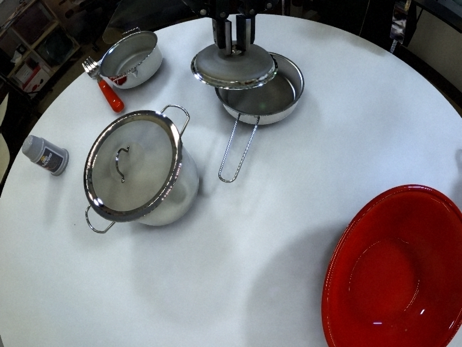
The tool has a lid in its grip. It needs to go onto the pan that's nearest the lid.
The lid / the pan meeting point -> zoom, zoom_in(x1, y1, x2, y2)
zoom_in(110, 0, 340, 230)
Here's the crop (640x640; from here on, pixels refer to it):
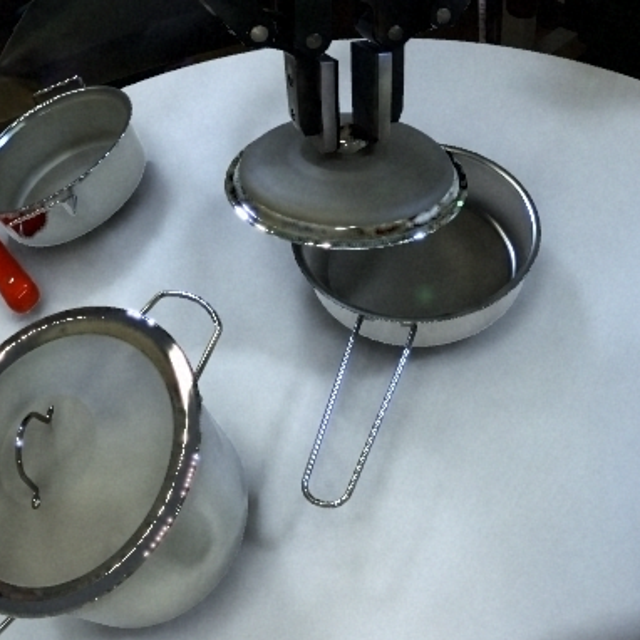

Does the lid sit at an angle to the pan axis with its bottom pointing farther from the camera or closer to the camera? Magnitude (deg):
closer, 9 degrees

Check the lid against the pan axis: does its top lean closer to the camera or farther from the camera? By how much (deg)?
farther, 9 degrees
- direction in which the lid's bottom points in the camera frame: [-0.01, 0.48, 0.88]

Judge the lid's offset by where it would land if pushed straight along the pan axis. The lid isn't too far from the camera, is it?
Yes, it is.
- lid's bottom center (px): (346, 174)

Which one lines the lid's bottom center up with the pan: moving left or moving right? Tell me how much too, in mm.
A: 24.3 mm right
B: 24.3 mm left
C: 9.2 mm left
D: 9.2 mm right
A

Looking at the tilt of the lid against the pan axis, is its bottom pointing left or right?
left

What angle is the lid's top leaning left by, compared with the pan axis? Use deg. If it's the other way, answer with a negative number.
-9
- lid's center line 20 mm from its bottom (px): (347, 131)
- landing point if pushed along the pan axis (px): (350, 197)
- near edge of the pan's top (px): (431, 323)
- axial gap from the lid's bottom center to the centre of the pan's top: 13.2 mm
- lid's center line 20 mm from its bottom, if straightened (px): (338, 136)
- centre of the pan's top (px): (414, 220)
